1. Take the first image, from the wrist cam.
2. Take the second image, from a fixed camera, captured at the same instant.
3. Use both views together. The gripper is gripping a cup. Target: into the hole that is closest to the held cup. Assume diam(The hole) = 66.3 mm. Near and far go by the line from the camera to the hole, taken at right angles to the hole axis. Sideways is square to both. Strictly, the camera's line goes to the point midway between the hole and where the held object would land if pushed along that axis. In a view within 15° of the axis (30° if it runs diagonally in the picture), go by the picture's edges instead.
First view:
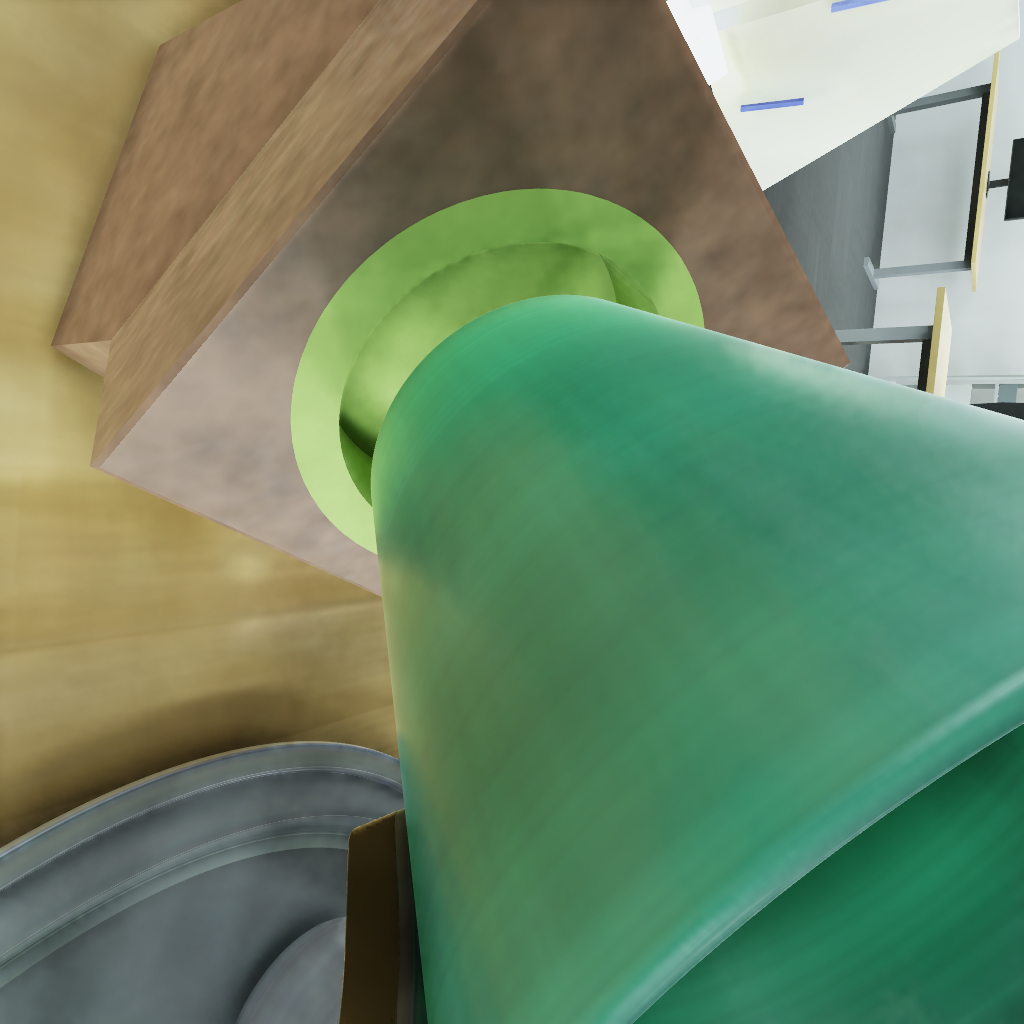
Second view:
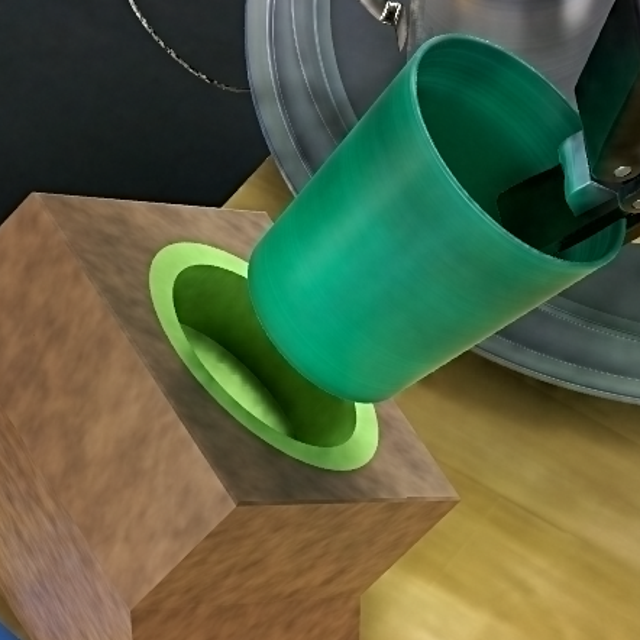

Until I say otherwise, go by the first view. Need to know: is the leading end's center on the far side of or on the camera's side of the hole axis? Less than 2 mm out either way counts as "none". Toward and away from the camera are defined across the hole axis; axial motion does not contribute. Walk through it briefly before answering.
The first view: leading end at [538, 463], hole at [514, 415]
The second view: leading end at [323, 321], hole at [265, 354]
Let g be the gap along the axis, d the offset away from the first view's camera, and s the offset to the right in the first view
s ≈ -0.8 mm
In the first view it looks 8.9 mm out along the axis: 0.63 g + 0.78 d = 8.9
In the second view it looks 17.8 mm out along the axis: 0.9 g + 0.28 d - 0.34 s = 17.8
Solving: g = 21.3 mm, d = -5.8 mm
Answer: Camera's side
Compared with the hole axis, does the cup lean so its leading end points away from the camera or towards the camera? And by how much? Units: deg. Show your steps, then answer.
If it were straight, the cup would be seen about 43° from end-on
It's seen about 35° from end-on
Its tail end leans 43 - 35 = 8° towards the camera, so its leading end points away from the camera
Answer: Away, 8°
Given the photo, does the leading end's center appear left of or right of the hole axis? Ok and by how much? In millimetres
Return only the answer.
Left, 0.8 mm
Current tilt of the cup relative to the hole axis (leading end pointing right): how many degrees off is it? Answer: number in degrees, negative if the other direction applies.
-4
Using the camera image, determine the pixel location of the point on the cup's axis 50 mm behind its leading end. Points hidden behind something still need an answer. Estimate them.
[709, 671]
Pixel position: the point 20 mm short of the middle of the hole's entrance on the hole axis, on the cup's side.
[552, 477]
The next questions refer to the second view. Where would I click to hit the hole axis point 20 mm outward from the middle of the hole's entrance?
[311, 308]
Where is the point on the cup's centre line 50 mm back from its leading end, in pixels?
[440, 219]
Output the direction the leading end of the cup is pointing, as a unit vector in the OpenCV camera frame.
[-0.63, 0.55, 0.55]
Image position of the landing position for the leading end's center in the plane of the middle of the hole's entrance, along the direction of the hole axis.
[274, 370]
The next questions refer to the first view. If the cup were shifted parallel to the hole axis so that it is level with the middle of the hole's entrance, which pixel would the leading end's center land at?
[498, 397]
